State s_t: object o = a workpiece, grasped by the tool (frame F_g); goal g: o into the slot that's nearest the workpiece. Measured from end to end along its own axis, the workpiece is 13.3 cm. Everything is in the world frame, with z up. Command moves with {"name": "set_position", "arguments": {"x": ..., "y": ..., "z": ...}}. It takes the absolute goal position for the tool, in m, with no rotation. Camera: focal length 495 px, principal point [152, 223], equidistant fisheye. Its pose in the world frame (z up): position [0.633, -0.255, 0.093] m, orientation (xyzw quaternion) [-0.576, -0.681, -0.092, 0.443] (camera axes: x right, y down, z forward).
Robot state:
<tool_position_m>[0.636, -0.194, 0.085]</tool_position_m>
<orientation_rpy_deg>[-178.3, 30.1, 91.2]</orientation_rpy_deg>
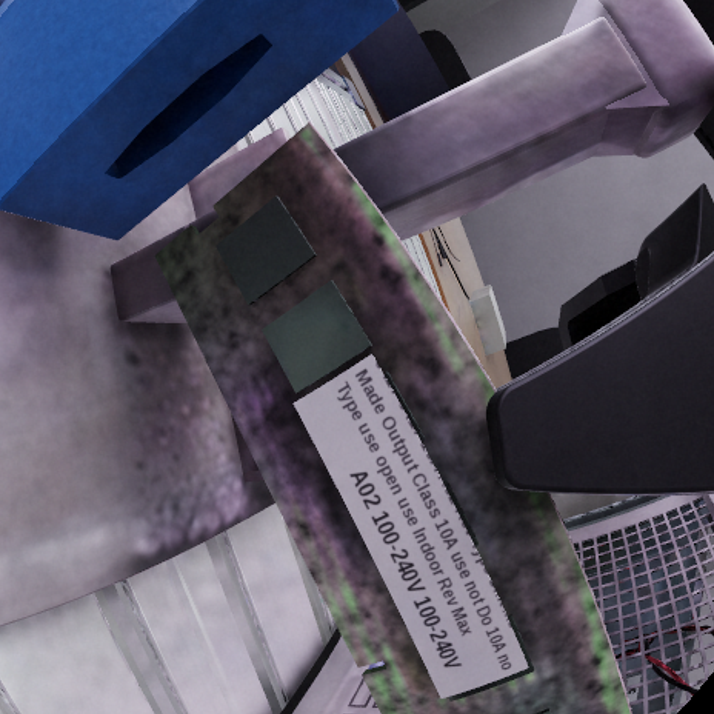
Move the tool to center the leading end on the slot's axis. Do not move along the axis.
{"name": "set_position", "arguments": {"x": 0.636, "y": -0.194, "z": 0.085}}
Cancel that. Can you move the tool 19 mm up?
{"name": "set_position", "arguments": {"x": 0.636, "y": -0.194, "z": 0.104}}
